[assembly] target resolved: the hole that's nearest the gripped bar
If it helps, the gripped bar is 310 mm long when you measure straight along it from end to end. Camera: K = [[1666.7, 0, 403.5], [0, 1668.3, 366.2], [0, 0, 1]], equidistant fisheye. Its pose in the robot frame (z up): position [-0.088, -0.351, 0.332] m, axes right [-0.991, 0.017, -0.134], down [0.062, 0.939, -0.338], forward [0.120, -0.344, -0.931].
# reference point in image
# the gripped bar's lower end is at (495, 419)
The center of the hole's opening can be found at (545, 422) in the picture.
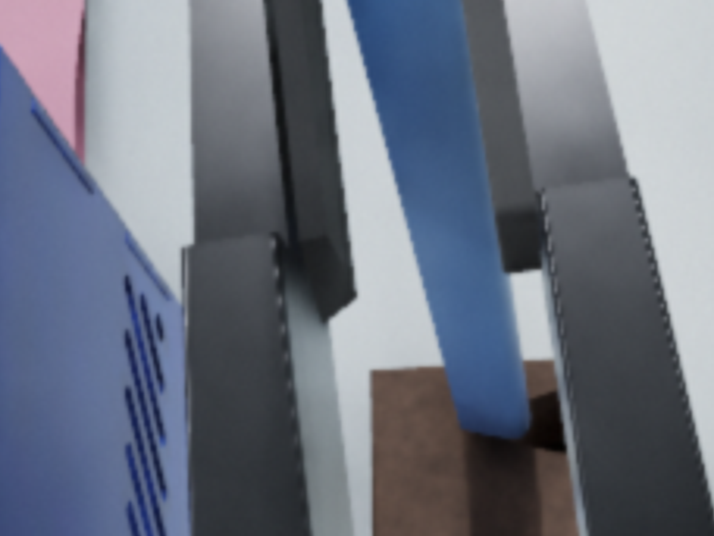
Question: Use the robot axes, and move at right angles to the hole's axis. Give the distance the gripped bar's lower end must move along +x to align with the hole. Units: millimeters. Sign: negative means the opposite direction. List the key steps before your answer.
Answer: Move right ≈ 8.9 mm, along [-0.99, -0.17, 0.00]
Move farther from the camera ≈ -1.7 mm, along [0.17, -0.99, 0.00]
x: 8.9 × -0.99 + -1.7 × 0.17 = -9.1 mm
Final answer: -9.1
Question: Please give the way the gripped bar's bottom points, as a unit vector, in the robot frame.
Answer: [0.02, 0.01, -1.00]
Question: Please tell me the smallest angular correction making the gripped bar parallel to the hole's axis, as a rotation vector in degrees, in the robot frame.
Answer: [-1, 1, 0]
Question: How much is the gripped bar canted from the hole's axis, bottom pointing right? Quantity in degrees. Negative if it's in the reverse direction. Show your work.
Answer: Bottom at (495, 419)
50 mm back along its center line: (474, 315)
If it were straight, that would be at (468, 318)
The difference has a component of 6.6 px right
At about 6.51 px/mm, that's 6.6 / 6.51 = 1.0 mm
Its rear end leans asin(1.0 / 50) = 1° that way, so its bottom points left
Final answer: -1
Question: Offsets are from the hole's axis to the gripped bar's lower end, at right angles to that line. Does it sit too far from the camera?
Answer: Yes.
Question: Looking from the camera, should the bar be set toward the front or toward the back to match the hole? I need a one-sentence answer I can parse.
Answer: It should be set toward the front.
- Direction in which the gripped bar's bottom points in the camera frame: [0.12, 0.35, 0.93]
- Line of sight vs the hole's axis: 18 degrees
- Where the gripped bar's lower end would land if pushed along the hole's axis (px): (496, 423)
